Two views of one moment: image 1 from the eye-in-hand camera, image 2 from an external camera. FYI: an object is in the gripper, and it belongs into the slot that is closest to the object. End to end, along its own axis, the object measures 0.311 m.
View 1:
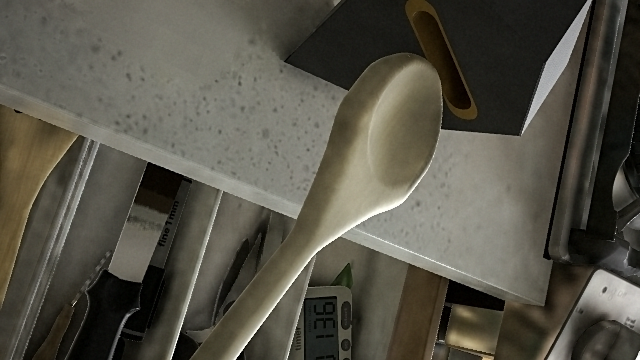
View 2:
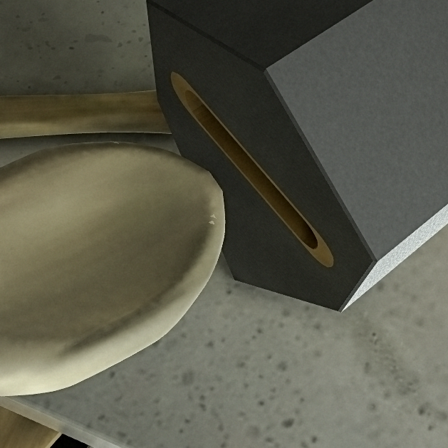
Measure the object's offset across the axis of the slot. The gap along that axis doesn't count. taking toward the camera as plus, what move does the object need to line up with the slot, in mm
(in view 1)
-2.2 mm
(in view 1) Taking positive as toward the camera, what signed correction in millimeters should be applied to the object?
-2.2 mm
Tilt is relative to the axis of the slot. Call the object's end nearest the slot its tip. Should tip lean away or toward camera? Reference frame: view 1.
toward
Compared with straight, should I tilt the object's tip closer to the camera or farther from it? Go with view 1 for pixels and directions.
Closer to the camera.
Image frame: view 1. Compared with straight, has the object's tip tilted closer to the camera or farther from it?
Farther from the camera.
